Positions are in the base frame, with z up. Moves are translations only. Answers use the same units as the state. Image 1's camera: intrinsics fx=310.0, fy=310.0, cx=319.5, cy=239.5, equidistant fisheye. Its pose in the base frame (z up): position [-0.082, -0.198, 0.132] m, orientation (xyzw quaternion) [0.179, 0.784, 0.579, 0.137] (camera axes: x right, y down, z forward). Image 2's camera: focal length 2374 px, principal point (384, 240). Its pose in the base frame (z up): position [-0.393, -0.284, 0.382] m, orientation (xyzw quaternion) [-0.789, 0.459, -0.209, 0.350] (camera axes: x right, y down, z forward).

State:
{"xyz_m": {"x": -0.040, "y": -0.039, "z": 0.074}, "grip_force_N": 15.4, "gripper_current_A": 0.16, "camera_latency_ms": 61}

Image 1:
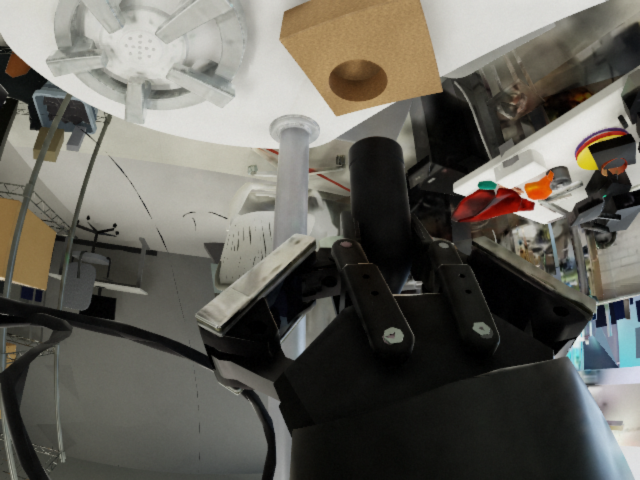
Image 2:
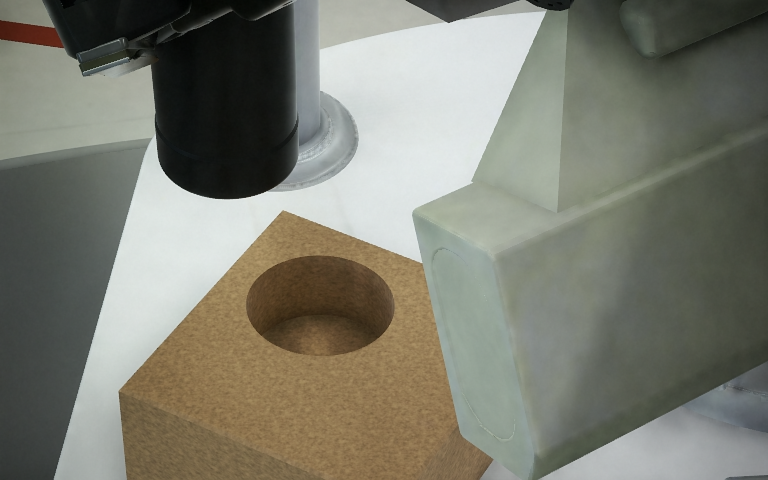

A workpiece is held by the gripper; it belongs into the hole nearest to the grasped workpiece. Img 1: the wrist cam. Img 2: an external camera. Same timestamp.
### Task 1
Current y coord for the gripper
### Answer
-0.039
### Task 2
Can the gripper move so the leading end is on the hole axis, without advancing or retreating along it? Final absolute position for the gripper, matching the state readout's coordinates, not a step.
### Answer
{"x": -0.040, "y": -0.063, "z": 0.074}
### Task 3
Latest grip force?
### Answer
15.4 N
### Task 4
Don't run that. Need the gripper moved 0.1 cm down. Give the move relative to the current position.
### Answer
{"x": 0.000, "y": 0.000, "z": -0.001}
